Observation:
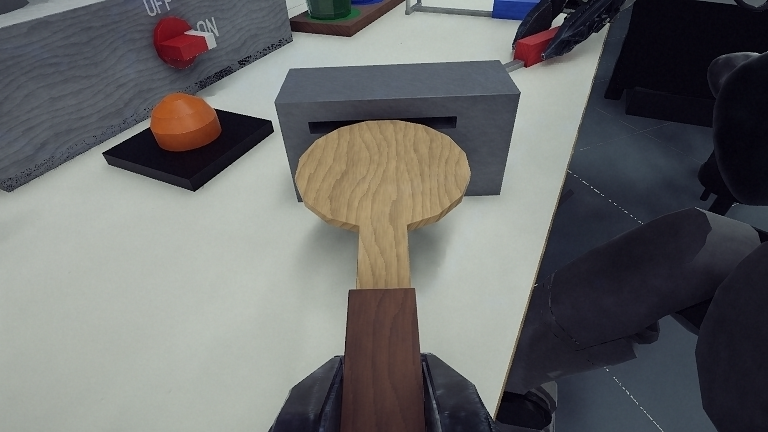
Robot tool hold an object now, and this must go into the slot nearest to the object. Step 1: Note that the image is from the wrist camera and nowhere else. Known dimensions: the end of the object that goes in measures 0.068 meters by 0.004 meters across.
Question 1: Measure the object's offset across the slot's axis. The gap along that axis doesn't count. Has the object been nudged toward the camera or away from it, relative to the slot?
Toward it
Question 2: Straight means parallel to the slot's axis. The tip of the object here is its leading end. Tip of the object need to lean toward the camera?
No
